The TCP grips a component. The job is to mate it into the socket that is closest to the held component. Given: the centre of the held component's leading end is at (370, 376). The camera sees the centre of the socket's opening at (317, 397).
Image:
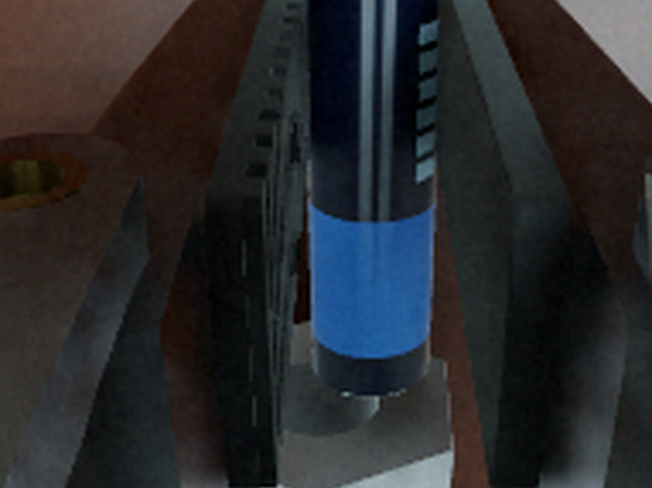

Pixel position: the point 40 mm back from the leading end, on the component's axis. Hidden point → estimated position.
(372, 61)

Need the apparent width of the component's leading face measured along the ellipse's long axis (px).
106 px

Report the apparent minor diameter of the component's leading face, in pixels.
60 px

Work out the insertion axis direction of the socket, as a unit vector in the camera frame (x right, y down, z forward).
[-0.04, 0.89, 0.44]

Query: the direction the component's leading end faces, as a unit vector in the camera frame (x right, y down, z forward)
[-0.01, 0.90, 0.43]

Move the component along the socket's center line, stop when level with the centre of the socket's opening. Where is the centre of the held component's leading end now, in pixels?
(369, 398)

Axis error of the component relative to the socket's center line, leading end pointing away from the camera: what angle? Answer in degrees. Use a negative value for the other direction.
-0.9

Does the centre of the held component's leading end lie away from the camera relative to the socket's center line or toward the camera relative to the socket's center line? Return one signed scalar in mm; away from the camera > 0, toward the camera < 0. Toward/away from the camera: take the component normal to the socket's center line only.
0.1

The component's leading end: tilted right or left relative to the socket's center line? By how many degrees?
right, 2.2 degrees

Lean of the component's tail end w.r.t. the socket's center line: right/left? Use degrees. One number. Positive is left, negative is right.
2.2
